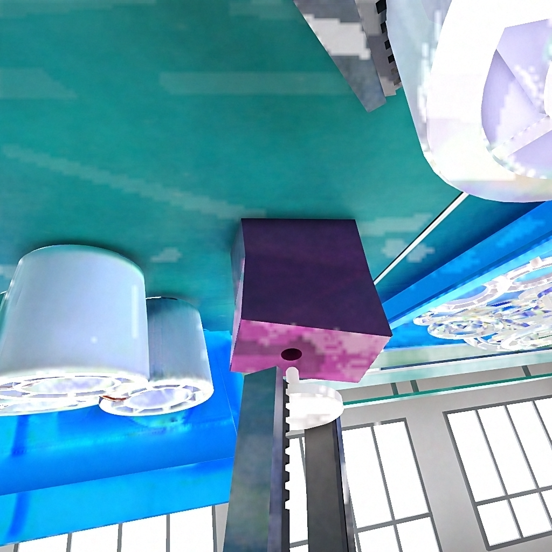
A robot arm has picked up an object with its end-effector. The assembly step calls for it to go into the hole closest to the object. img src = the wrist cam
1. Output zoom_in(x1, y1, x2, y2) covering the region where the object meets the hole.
zoom_in(220, 320, 350, 450)
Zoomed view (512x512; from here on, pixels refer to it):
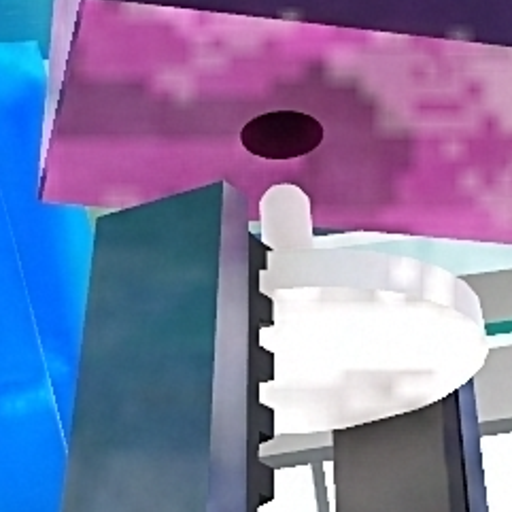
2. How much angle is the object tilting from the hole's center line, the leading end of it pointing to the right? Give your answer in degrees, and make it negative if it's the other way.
-1
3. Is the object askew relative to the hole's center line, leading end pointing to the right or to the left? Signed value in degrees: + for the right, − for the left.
-1
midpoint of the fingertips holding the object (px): [300, 304]
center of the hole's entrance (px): [282, 135]
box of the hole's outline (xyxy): [240, 110, 323, 159]
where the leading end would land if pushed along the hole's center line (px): [282, 183]
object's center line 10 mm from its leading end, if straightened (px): [290, 292]
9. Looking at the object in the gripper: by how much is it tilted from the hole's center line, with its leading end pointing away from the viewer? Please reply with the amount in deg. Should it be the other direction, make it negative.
-5
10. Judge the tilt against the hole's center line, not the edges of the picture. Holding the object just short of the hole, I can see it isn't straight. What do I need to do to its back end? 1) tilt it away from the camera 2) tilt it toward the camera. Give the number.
2
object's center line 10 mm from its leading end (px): [292, 296]
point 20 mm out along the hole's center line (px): [298, 350]
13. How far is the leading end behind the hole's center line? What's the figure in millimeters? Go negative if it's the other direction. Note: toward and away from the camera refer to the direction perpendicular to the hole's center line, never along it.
8
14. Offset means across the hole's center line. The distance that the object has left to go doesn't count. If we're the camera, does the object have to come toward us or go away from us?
toward us
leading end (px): [283, 192]
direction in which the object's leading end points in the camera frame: [-0.04, -0.73, 0.68]
